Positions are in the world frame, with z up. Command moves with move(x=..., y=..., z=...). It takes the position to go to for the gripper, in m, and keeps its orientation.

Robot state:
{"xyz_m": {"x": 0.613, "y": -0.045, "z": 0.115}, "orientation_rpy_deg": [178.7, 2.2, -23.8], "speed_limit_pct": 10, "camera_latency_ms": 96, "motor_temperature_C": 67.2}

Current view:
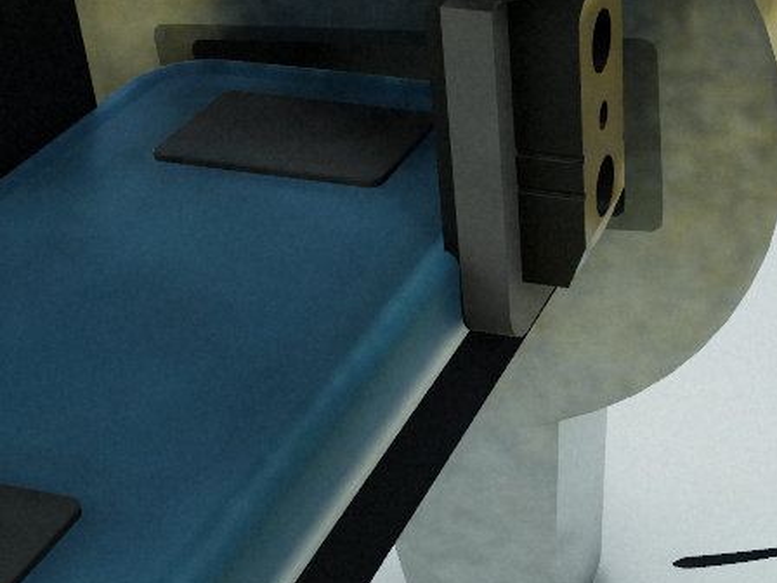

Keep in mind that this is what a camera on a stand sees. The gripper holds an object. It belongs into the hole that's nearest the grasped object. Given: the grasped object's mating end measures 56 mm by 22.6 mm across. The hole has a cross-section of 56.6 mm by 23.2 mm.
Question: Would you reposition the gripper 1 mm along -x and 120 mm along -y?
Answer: move(x=0.612, y=-0.165, z=0.115)
